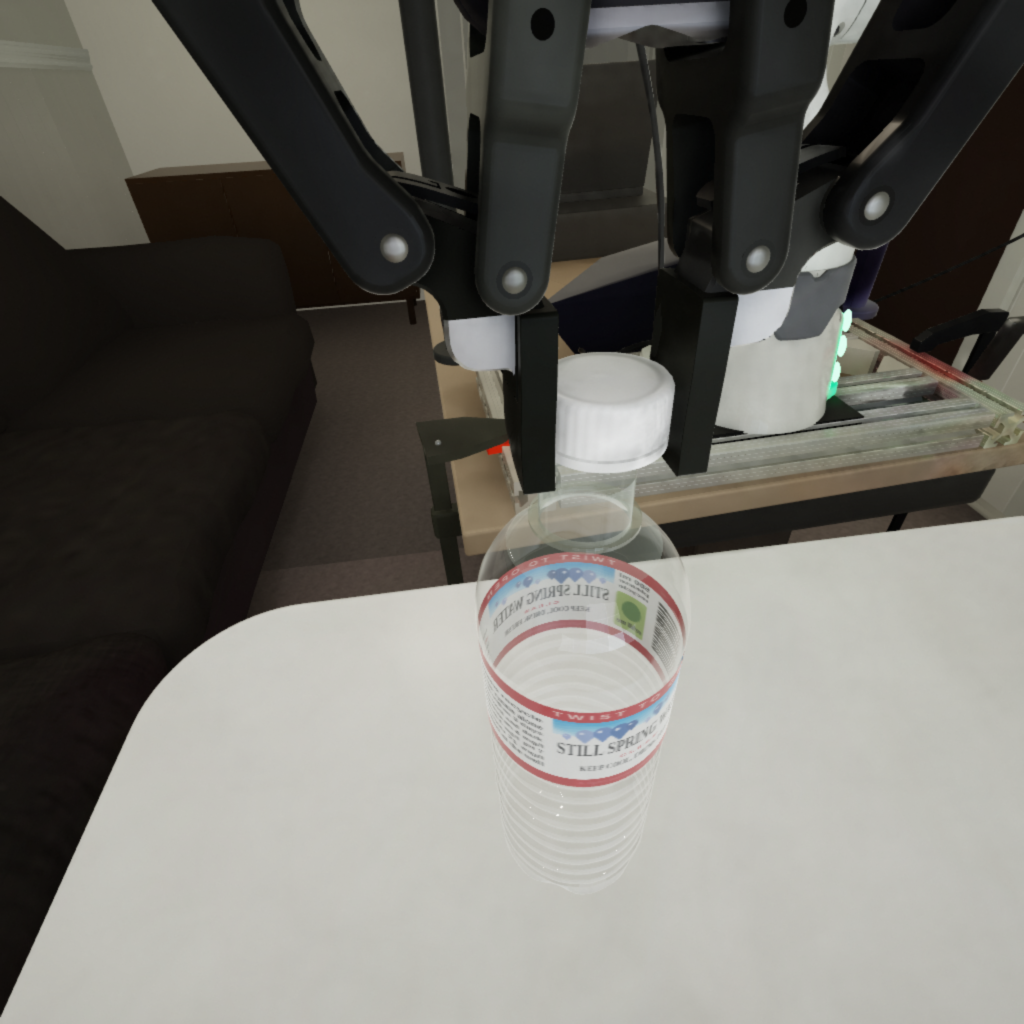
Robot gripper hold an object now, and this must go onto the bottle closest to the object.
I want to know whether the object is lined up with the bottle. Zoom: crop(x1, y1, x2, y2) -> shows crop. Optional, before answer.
crop(500, 340, 810, 650)
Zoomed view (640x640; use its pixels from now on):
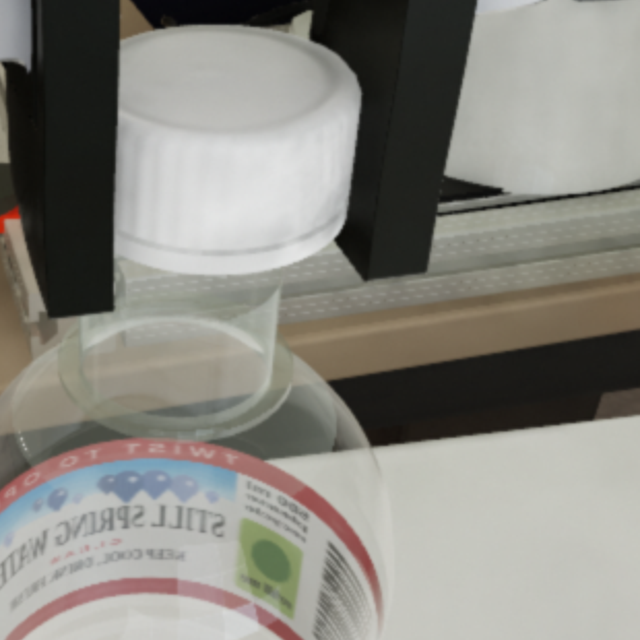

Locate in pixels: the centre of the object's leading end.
(210, 201)

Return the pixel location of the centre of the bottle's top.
(174, 355)

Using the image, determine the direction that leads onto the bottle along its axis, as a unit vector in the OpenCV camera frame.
[0.04, 0.79, 0.61]

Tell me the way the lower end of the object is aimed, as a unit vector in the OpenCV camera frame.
[0.04, 0.78, 0.62]

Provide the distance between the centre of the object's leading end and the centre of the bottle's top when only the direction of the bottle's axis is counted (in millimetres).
26 mm

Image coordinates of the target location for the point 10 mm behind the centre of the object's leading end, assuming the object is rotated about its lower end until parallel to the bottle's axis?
(215, 116)

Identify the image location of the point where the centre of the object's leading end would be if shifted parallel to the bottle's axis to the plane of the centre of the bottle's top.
(198, 390)

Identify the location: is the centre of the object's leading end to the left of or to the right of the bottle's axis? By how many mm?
Right, 3 mm

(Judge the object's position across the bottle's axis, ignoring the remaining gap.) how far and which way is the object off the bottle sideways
3 mm right

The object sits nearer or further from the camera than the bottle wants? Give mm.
Nearer, 7 mm.

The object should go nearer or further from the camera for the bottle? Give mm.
Further, 7 mm.

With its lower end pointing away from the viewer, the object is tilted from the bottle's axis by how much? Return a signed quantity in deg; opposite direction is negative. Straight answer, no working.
0.5
